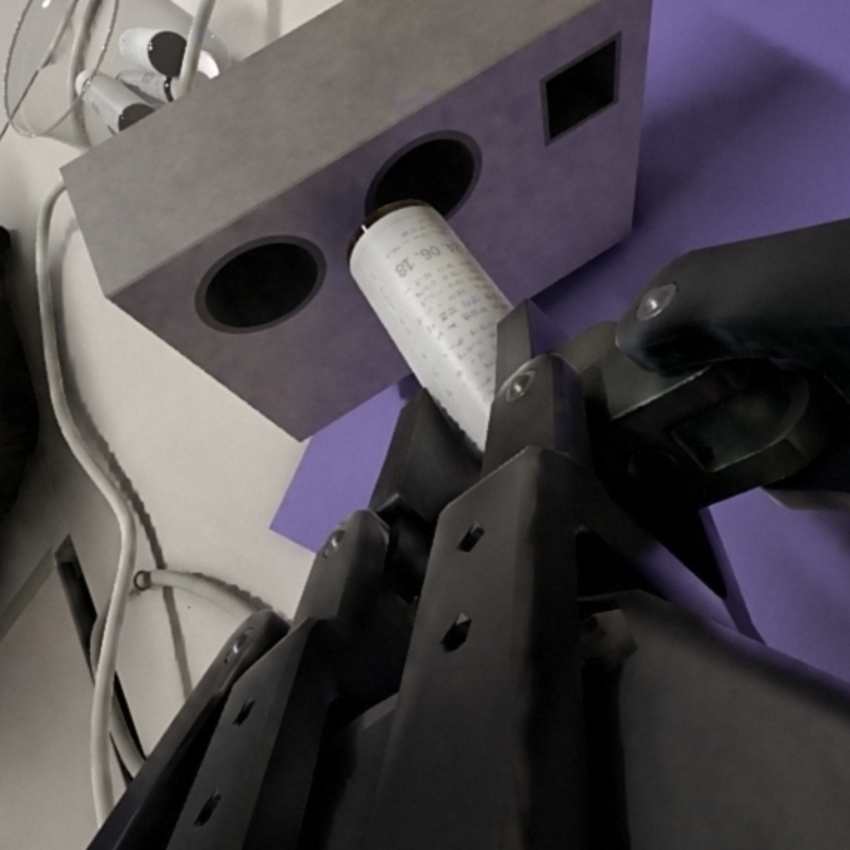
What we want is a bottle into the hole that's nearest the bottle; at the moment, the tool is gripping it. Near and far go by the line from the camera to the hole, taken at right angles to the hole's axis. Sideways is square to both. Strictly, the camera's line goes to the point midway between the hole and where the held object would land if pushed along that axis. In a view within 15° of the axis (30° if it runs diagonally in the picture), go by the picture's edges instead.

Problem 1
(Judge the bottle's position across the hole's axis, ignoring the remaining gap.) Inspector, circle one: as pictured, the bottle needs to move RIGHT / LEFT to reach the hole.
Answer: Right
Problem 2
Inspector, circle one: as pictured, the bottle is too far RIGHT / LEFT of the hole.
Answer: Left
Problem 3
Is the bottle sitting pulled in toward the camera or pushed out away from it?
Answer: Pulled in toward the camera, 8.5 mm.
